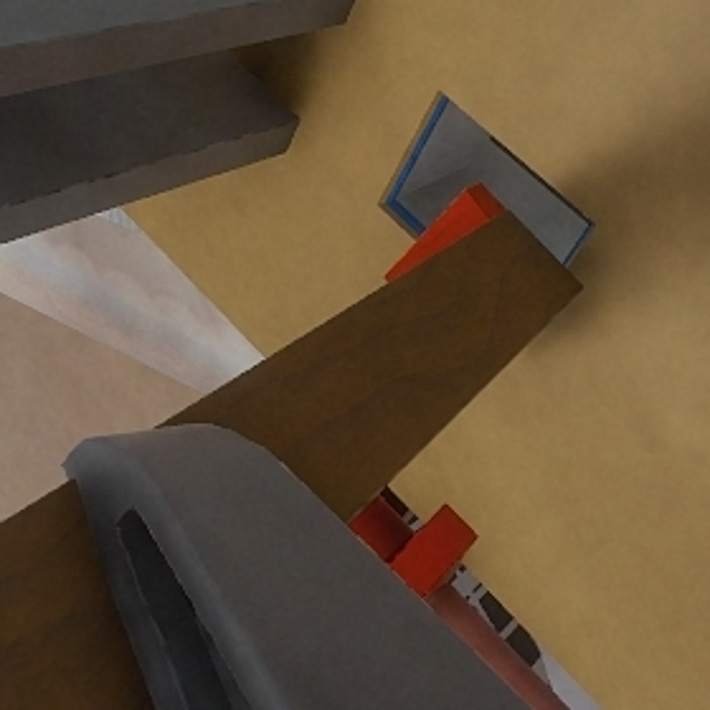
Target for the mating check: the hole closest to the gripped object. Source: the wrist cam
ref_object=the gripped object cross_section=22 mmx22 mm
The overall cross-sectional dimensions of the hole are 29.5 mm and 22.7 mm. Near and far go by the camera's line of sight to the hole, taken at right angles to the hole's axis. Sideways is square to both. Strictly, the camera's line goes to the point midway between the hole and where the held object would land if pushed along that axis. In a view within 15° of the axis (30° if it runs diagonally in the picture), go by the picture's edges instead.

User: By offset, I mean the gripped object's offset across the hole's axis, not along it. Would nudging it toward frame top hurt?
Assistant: No

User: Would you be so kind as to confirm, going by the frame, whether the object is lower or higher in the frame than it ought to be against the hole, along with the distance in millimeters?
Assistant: Lower, 9 mm

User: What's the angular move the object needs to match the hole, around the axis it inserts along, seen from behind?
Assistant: 8.4 degrees counterclockwise

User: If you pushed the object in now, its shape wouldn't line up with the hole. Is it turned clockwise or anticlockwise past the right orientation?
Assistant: It's turned clockwise past it.

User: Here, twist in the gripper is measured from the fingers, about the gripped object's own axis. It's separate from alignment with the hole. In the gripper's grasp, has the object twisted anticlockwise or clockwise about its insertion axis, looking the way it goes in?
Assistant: Clockwise

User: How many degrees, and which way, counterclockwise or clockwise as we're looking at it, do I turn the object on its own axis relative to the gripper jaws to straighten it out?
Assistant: 6.5 degrees counterclockwise

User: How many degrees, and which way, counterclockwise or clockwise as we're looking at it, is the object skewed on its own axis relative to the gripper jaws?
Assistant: 6.5 degrees clockwise

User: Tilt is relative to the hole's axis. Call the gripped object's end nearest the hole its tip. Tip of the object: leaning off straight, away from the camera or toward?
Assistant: Away

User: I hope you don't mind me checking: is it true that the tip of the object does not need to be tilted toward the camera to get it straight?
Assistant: No
